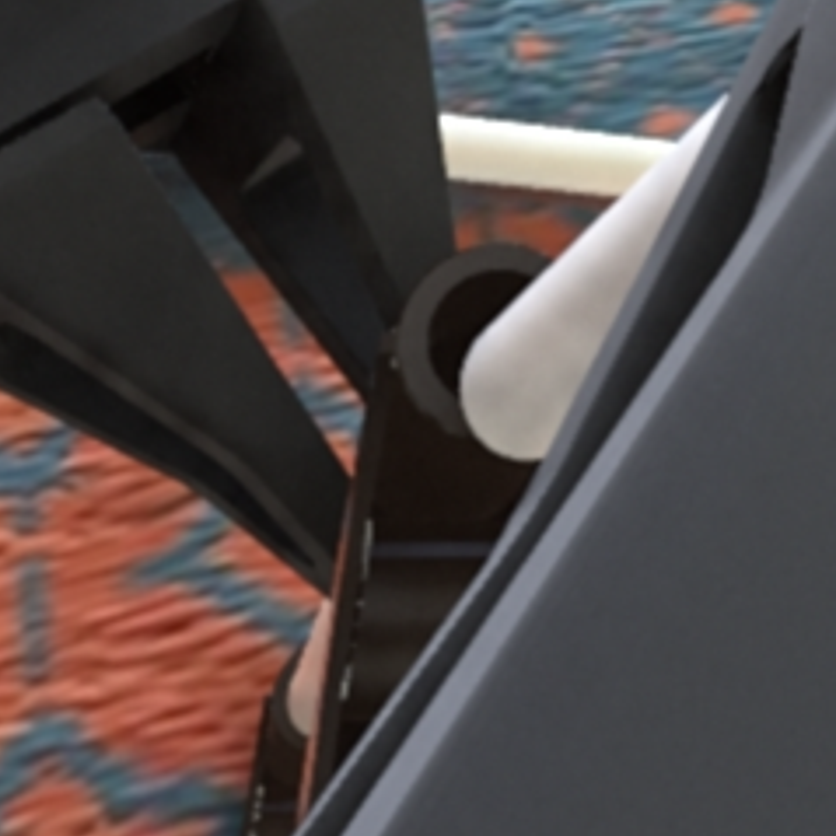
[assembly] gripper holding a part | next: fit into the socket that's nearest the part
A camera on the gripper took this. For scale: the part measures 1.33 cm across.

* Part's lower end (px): [532, 383]
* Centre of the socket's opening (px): [498, 336]
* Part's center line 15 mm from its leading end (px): [575, 349]
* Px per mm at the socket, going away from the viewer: 10.4
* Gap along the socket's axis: 2.9 mm
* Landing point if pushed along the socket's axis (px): [527, 393]
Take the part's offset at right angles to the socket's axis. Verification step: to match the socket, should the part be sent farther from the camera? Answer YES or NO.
YES
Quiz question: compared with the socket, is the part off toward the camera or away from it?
Toward it
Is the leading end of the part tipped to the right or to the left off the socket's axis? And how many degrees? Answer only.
7° left
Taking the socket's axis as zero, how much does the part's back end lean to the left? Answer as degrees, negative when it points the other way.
-7
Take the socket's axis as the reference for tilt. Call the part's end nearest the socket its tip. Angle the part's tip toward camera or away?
toward
